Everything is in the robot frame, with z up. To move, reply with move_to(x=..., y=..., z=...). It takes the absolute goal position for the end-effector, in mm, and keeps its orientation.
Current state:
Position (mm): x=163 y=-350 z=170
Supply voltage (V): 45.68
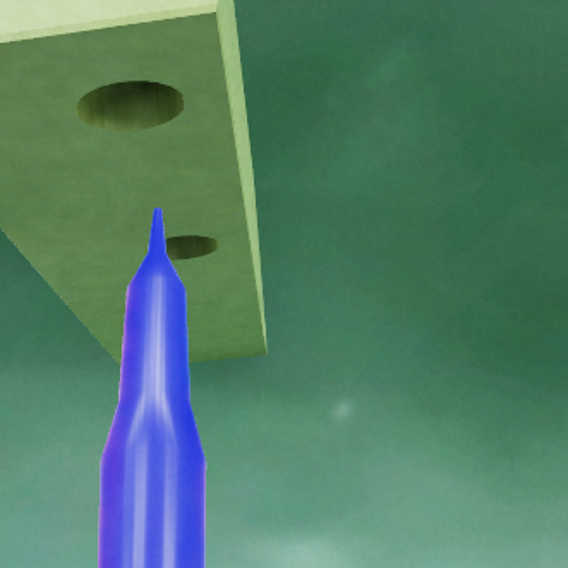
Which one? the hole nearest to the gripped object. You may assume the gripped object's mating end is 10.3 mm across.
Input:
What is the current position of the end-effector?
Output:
x=163 y=-350 z=170

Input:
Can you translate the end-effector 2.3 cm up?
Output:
move_to(x=163, y=-350, z=193)
